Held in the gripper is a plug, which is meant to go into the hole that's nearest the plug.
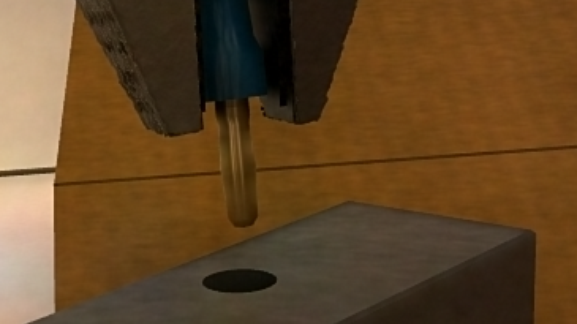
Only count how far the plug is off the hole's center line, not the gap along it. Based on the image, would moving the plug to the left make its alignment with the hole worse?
No
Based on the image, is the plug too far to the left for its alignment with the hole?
No
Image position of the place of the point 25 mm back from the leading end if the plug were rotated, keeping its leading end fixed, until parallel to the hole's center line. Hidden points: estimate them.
(235,14)
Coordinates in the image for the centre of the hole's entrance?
(239,280)
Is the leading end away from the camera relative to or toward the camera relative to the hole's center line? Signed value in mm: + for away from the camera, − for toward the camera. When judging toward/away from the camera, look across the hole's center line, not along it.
-2
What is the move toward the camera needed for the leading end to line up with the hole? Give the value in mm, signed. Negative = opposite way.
-2
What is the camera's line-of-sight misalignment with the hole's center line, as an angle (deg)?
71 degrees
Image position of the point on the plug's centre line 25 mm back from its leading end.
(222,14)
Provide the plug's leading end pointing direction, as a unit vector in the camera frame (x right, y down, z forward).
[0.12, 0.99, 0.12]
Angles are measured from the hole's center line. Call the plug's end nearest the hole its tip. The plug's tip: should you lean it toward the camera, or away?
away
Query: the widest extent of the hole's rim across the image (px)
75 px
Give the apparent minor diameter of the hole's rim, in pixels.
24 px
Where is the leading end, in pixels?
(244,227)
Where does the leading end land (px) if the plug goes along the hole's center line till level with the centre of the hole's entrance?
(246,284)
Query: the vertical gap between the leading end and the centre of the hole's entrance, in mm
7 mm
